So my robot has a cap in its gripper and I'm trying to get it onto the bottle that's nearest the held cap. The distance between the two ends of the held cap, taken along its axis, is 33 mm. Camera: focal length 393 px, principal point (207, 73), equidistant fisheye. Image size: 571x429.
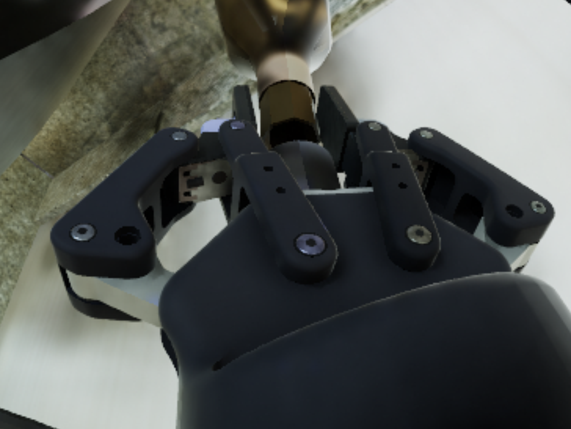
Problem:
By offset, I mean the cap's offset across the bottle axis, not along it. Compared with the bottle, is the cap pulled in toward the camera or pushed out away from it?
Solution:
Pulled in
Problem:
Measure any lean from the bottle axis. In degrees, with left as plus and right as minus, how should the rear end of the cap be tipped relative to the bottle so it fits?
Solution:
+4°
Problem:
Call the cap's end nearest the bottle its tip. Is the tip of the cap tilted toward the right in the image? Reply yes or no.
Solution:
no
